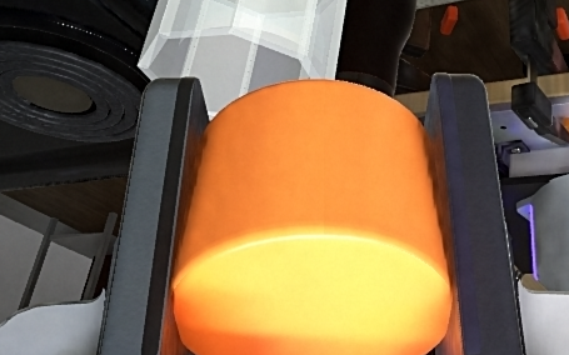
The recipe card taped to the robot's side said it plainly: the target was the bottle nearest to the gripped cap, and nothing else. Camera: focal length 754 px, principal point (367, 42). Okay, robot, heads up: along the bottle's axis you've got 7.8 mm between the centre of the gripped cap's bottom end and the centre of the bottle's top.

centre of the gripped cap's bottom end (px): (316, 160)
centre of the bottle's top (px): (235, 81)
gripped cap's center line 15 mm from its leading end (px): (314, 260)
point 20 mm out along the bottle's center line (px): (200, 227)
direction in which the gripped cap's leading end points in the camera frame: [-0.04, -0.65, 0.76]
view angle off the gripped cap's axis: 49°
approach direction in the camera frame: [0.11, -0.83, 0.54]
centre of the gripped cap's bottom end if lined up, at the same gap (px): (222, 134)
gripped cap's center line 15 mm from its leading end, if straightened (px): (298, 275)
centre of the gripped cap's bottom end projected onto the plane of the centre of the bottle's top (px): (324, 107)

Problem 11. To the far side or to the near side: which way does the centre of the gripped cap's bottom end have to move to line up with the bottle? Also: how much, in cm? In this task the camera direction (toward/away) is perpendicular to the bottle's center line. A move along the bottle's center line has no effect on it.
0.3 cm to the near side

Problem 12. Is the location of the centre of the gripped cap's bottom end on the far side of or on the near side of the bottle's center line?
far side

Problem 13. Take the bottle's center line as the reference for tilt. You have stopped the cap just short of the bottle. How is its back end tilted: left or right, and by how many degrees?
Right, 5°

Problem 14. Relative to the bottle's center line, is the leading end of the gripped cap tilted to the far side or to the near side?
far side
